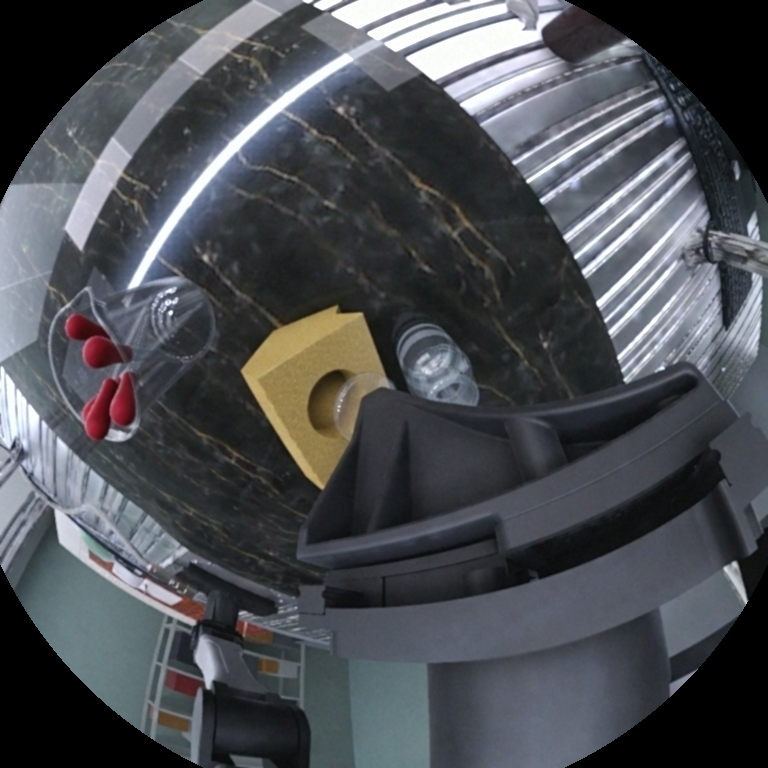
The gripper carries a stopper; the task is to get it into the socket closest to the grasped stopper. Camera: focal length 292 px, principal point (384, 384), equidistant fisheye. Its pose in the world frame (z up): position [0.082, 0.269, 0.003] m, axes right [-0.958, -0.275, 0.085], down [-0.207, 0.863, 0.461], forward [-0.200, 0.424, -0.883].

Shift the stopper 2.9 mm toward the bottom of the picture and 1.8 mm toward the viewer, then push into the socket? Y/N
No. Tilt the stopper's back end 6° away from the viewer, pivoting on its leading end. Then make that move, and push it straight in.
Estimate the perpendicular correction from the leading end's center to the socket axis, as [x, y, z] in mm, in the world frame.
[2.0, 1.8, 2.1]
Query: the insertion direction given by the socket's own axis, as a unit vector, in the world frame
[0.52, 0.36, -0.77]
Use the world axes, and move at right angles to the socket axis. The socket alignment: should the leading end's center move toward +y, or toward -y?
+y
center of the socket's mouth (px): (338, 404)
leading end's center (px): (364, 408)
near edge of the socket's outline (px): (310, 393)
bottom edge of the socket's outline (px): (326, 437)
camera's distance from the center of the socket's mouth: 16.4 cm
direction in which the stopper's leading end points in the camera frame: [-0.59, -0.11, 0.80]
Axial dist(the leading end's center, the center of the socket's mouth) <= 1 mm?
no
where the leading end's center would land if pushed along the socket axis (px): (343, 400)
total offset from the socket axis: 3.4 mm
